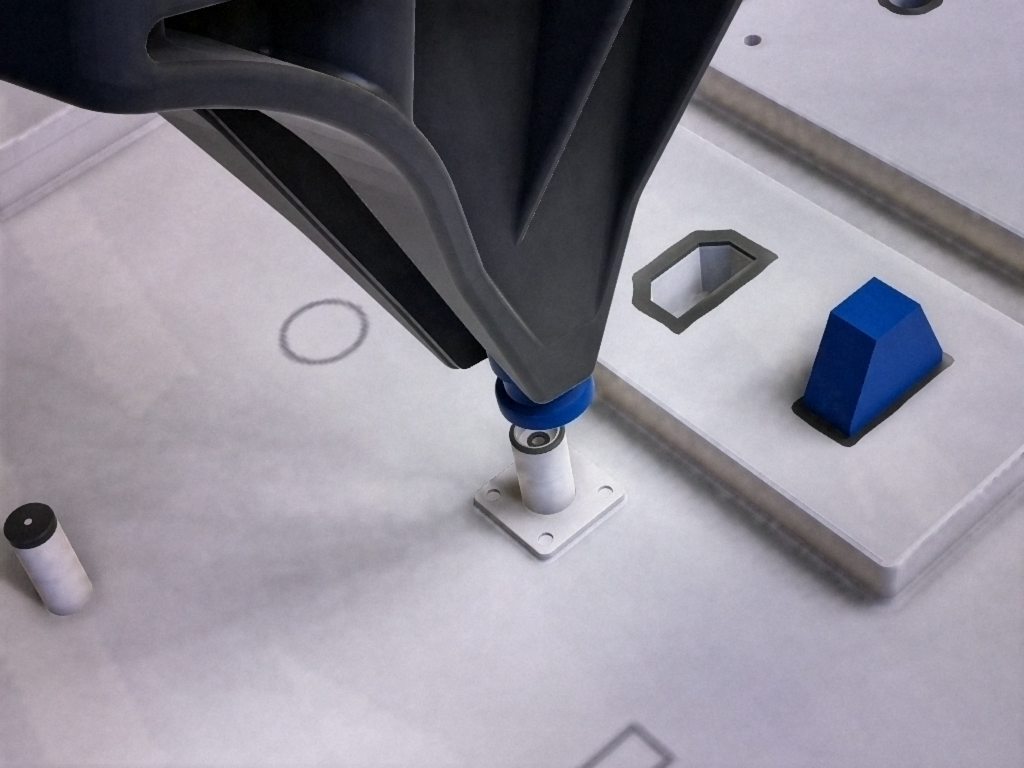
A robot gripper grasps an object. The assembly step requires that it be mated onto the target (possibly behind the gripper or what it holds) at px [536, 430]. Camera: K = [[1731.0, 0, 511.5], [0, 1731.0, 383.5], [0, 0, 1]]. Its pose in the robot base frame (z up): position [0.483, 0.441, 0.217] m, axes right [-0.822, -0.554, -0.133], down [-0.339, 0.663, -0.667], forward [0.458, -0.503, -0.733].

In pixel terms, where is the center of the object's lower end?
(546,395)

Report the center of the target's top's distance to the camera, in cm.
25.7 cm

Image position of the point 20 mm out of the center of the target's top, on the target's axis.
(519,337)

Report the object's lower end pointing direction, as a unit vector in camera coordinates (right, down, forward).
[0.19, 0.67, 0.72]

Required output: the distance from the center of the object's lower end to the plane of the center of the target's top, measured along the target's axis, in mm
12

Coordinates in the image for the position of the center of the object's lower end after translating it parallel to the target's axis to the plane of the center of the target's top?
(556,448)

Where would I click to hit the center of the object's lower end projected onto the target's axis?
(526,377)

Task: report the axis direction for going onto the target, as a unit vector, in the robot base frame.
[0.00, 0.00, -1.00]

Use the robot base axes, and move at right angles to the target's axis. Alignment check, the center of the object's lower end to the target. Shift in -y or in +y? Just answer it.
-y

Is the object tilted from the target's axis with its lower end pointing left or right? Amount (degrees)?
3° right

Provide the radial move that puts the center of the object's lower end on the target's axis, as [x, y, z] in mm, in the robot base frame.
[4.5, -1.6, 0.0]

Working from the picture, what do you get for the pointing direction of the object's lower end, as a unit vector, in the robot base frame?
[-0.06, -0.02, -1.00]

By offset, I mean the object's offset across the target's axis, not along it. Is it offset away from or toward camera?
Toward

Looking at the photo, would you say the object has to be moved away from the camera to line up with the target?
Yes

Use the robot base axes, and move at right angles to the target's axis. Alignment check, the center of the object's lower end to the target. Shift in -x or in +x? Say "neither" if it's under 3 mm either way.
+x

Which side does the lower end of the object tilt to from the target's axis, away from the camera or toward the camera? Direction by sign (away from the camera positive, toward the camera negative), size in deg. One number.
-1

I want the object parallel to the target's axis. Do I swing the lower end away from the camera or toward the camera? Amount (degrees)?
1° away
